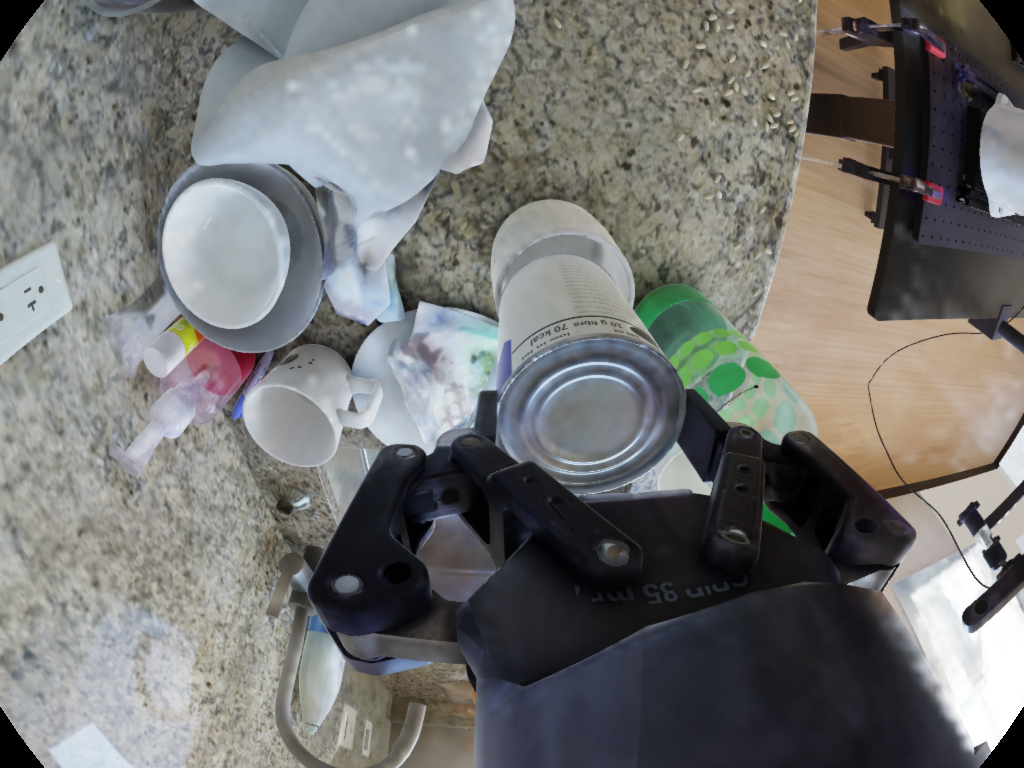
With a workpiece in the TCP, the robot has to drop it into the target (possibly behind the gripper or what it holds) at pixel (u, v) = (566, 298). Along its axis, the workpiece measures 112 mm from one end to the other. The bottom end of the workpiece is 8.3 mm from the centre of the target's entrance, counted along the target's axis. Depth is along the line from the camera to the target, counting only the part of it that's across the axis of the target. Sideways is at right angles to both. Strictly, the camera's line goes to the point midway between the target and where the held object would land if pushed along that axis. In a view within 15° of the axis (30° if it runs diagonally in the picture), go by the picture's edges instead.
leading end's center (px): (560, 311)
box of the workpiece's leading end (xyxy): [498, 251, 620, 365]
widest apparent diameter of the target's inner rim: 131 px
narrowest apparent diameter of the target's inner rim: 119 px
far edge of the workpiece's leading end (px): (577, 362)
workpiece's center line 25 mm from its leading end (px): (565, 329)
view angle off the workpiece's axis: 23 deg
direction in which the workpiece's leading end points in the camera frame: [-0.01, -0.53, 0.85]
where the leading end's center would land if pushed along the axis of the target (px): (558, 306)
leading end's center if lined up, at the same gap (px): (568, 303)

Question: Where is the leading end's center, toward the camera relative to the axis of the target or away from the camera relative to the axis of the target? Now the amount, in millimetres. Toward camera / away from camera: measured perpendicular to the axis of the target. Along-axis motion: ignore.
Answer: 3.5 mm away

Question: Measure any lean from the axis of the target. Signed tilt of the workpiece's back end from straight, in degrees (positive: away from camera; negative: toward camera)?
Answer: -2°
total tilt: 2 deg
